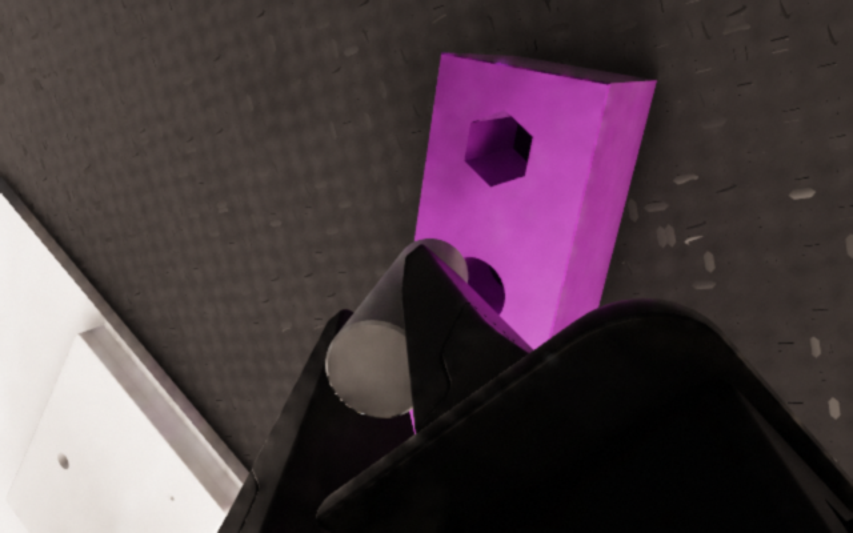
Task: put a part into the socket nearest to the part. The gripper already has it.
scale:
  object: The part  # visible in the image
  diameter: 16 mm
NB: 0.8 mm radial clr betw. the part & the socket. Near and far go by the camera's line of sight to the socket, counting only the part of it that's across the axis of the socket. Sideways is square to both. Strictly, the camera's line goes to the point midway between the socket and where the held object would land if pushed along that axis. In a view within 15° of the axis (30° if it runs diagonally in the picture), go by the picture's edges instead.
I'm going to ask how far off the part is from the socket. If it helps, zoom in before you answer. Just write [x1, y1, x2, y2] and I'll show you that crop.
[170, 130, 570, 530]
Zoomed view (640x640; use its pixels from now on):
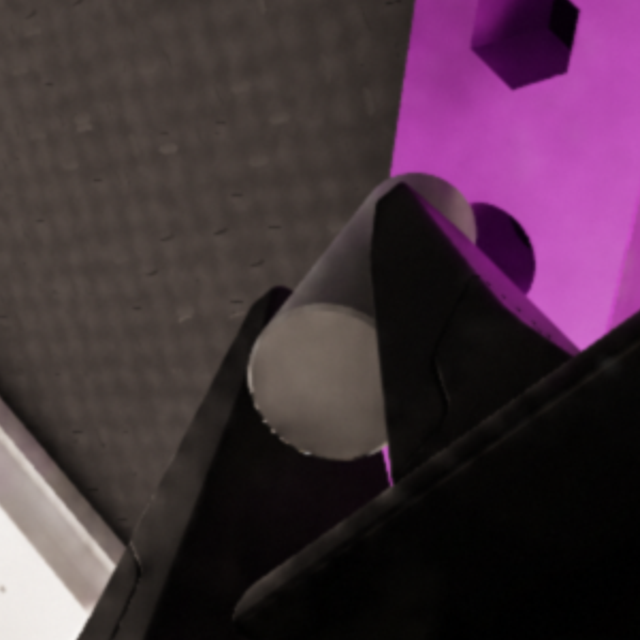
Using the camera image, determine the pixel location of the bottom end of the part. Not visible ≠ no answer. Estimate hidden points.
(418, 228)
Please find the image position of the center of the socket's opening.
(481, 258)
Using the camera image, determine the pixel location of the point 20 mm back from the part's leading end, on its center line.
(389, 279)
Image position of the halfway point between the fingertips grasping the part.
(354, 275)
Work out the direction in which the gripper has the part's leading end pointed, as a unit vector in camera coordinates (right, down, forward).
[0.18, -0.29, 0.94]
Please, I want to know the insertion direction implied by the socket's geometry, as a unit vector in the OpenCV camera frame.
[0.49, -0.25, 0.84]
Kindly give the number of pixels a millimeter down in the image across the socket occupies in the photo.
6.6
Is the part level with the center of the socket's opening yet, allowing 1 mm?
No
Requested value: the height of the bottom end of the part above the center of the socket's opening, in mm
18
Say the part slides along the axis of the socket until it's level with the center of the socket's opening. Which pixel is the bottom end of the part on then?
(475, 198)
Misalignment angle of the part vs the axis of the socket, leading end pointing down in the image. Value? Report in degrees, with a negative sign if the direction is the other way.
-12
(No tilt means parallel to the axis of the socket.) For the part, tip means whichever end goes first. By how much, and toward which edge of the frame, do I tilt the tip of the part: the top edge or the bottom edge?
12° toward the bottom edge
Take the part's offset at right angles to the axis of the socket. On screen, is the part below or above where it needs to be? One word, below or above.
above
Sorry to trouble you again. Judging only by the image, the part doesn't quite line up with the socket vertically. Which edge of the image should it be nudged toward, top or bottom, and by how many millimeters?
Bottom, 8 mm
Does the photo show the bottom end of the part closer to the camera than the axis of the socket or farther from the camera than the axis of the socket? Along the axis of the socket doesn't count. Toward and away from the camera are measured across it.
Closer
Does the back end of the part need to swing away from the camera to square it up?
Yes
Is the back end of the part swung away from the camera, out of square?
No
